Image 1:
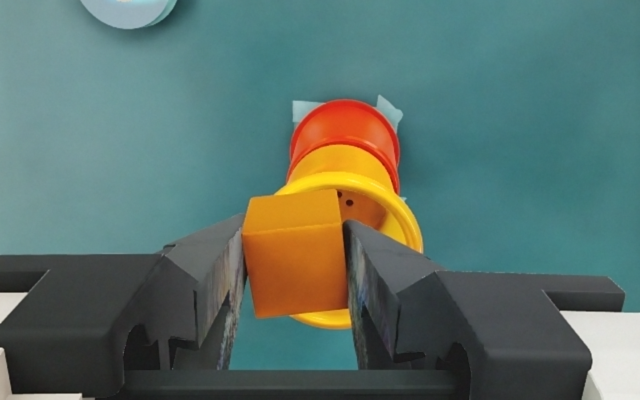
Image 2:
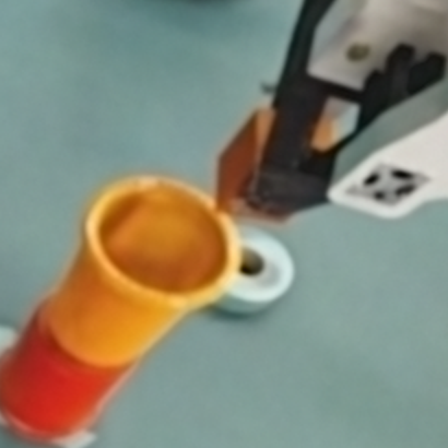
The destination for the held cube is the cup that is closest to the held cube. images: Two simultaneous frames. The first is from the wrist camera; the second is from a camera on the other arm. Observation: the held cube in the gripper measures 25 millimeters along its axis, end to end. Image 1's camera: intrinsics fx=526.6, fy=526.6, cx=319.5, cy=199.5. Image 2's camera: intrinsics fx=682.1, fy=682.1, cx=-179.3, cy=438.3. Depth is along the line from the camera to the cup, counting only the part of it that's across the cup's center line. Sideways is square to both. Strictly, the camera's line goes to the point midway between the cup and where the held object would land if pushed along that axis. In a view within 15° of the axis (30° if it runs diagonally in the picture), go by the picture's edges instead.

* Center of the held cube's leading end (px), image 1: (298, 231)
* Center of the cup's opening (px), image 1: (335, 258)
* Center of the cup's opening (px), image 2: (161, 236)
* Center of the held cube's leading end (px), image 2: (249, 191)
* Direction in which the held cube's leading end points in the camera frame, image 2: [0.01, 0.29, 0.96]
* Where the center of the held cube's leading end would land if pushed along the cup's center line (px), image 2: (215, 229)
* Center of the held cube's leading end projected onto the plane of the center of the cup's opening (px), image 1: (304, 204)

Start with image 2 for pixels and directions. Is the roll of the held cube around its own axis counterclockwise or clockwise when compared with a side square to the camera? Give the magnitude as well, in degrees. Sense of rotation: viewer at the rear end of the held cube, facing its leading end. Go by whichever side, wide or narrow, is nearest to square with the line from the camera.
Counterclockwise, 32 degrees

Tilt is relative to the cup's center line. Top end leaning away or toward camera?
toward

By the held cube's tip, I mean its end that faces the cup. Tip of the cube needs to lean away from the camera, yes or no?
No

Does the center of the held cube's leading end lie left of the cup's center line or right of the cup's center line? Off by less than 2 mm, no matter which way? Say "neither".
Right

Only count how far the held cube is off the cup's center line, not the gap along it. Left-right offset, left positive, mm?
-14.0 mm

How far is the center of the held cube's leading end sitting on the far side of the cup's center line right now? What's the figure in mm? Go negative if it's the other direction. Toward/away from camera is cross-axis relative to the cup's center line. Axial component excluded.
17.0
